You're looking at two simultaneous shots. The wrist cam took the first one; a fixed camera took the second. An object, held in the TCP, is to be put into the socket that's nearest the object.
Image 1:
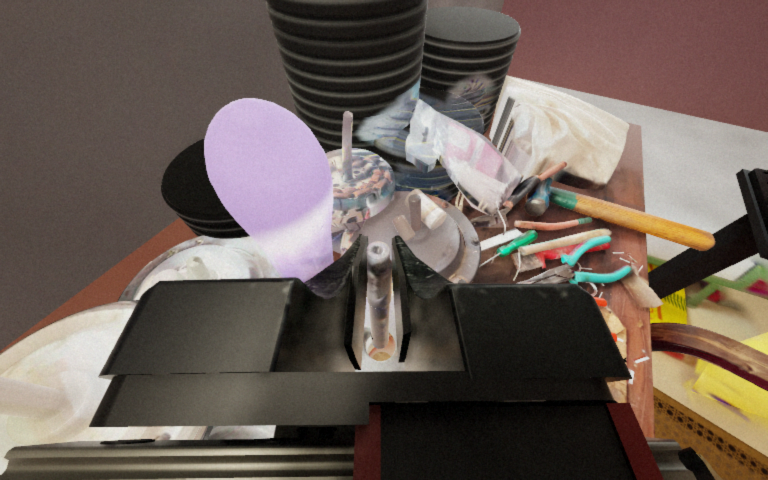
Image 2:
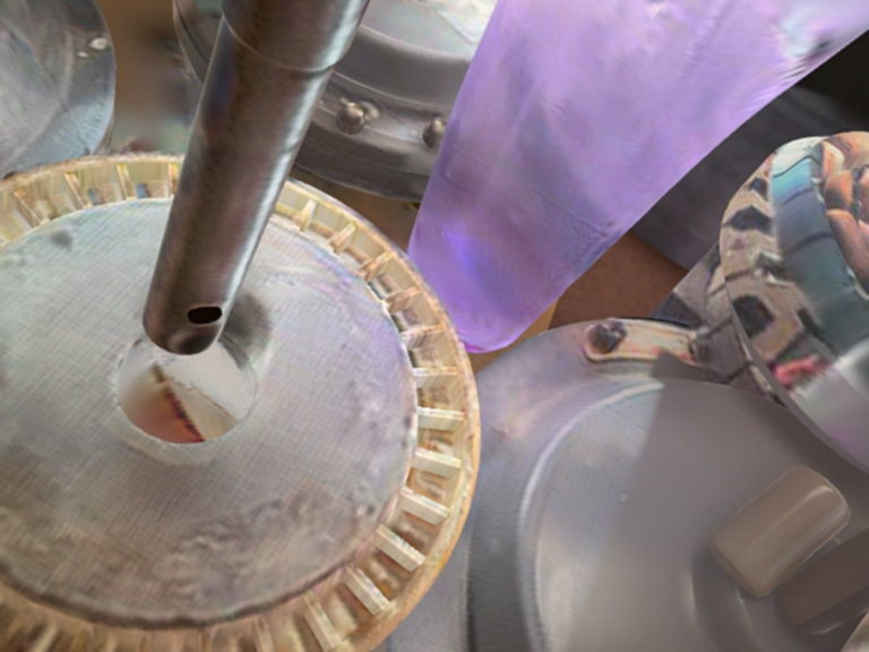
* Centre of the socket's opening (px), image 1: (380, 344)
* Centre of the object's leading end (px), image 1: (380, 340)
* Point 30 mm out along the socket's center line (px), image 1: (380, 335)
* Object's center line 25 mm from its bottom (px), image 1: (379, 327)
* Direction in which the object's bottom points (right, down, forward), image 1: [0.00, 0.68, 0.74]
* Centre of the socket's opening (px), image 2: (187, 381)
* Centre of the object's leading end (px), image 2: (182, 322)
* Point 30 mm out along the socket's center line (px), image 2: (196, 299)
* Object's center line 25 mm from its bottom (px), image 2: (210, 241)
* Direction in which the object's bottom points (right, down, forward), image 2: [-0.41, 0.51, 0.76]
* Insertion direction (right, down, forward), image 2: [-0.30, 0.53, 0.79]
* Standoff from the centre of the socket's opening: 22.1 mm
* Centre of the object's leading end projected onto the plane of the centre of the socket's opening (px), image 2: (177, 380)
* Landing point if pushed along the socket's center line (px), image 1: (380, 347)

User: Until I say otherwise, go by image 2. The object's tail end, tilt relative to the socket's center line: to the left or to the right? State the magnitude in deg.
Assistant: 7 degrees right

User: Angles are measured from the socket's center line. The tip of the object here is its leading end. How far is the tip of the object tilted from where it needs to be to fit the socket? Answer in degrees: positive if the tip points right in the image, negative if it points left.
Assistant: -7°
